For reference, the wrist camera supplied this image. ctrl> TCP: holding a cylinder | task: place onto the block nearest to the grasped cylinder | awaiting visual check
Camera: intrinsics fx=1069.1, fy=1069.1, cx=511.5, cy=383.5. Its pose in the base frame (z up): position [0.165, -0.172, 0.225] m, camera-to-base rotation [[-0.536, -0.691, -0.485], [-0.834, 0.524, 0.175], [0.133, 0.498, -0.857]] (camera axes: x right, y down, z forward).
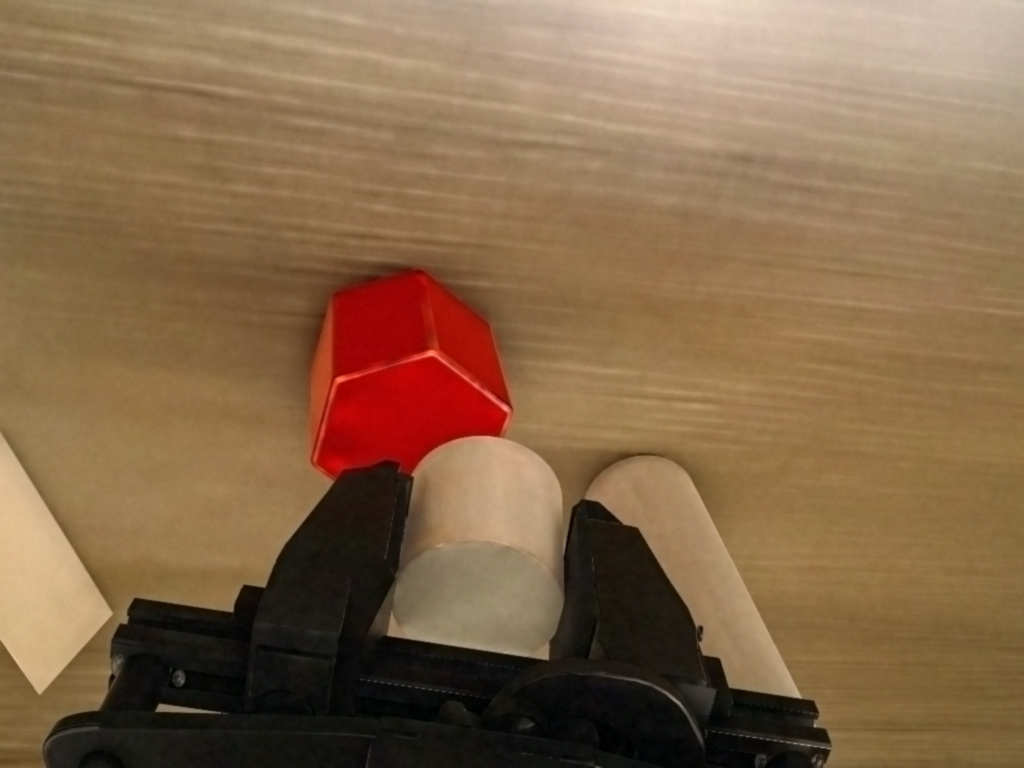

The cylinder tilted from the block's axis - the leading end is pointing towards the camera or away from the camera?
towards
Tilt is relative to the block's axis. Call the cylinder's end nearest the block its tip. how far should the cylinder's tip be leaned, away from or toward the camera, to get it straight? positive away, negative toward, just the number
+2°
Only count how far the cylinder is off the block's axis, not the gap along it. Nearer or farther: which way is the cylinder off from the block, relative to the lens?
Farther
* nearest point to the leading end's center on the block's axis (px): (418, 501)
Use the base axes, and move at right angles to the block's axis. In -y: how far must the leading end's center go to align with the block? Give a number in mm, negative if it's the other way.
-10.4
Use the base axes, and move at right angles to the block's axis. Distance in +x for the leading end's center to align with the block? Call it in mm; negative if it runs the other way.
7.1
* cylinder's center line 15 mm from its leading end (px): (480, 550)
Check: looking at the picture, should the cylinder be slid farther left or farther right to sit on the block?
Farther left
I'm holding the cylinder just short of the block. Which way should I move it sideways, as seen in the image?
Left.
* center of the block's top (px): (412, 438)
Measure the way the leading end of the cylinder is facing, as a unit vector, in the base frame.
[-0.05, -0.16, -0.99]
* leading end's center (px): (485, 497)
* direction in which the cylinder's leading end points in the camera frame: [0.03, -0.54, 0.84]
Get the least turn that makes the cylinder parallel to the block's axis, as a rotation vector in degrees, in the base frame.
[9, -3, 0]
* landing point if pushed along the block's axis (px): (473, 435)
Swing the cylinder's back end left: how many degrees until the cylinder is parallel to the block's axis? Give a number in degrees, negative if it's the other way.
-10
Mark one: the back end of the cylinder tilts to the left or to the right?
left
